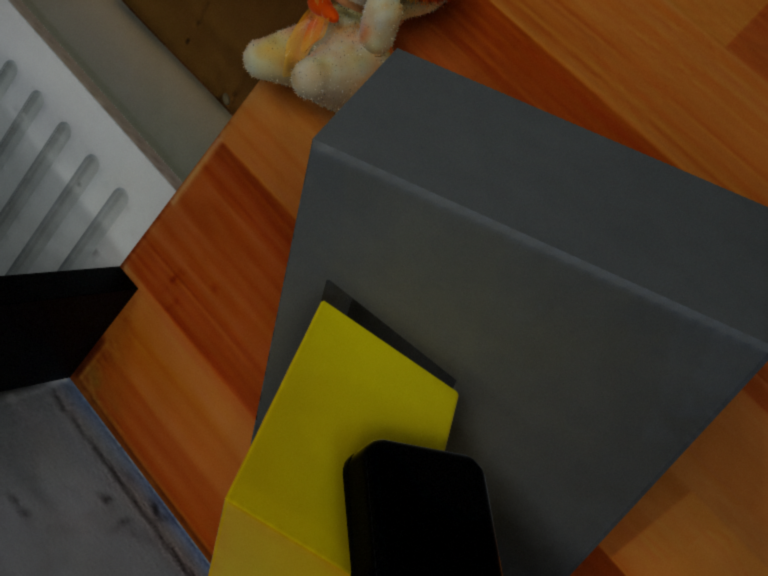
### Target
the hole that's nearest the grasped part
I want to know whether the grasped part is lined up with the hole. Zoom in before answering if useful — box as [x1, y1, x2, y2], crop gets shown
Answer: [110, 126, 560, 576]
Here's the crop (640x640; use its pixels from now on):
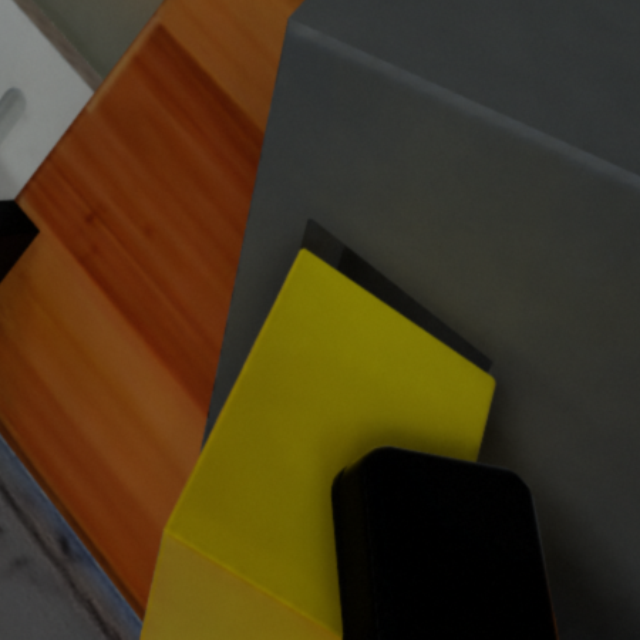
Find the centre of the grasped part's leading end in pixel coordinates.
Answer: (363, 412)
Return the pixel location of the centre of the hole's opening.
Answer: (368, 386)
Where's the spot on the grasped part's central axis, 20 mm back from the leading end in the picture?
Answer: (317, 540)
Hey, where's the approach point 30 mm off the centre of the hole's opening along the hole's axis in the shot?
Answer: (267, 569)
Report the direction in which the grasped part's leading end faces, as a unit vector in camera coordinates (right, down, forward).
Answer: [0.25, -0.62, 0.75]
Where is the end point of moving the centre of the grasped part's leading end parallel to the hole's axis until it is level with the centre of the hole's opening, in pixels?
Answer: (380, 380)
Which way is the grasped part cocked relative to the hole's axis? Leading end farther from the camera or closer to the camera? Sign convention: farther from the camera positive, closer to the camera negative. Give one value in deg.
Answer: 3
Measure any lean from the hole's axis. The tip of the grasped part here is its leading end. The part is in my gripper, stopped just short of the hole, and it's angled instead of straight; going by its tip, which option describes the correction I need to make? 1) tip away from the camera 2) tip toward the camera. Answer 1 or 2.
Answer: 2
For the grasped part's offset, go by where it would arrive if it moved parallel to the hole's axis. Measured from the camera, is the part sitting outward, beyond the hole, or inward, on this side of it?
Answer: Inward
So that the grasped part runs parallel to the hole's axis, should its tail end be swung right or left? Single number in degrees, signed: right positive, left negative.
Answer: -7
